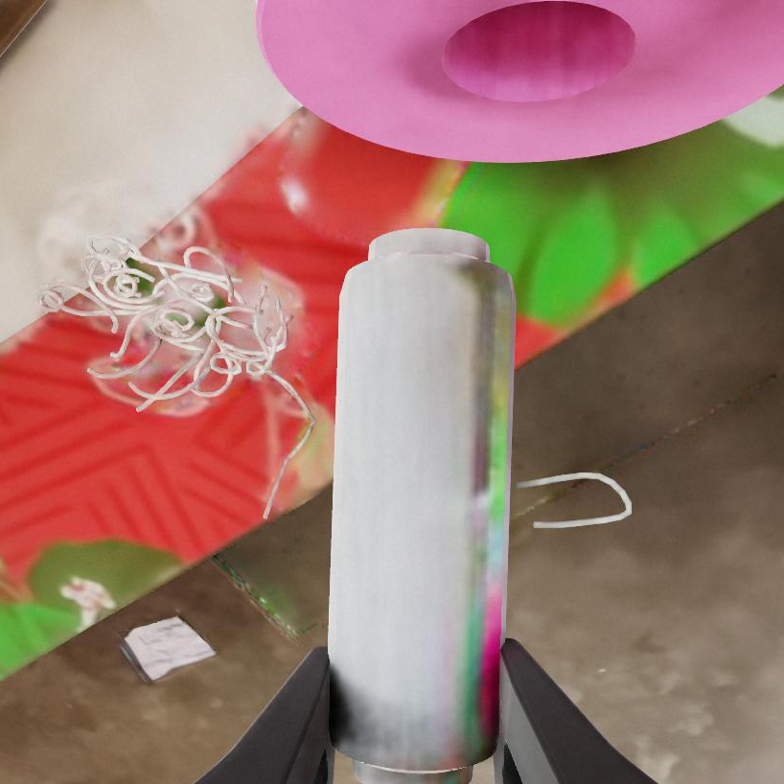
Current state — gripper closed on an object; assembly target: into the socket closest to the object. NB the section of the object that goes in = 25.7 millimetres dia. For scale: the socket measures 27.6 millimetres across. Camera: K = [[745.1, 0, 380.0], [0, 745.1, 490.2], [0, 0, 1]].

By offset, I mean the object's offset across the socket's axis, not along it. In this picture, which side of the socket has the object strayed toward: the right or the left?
It has strayed toward the left.
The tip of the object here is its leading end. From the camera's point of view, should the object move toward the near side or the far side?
Toward the far side.
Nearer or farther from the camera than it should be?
nearer
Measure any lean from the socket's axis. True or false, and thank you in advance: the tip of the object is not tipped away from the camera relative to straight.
False
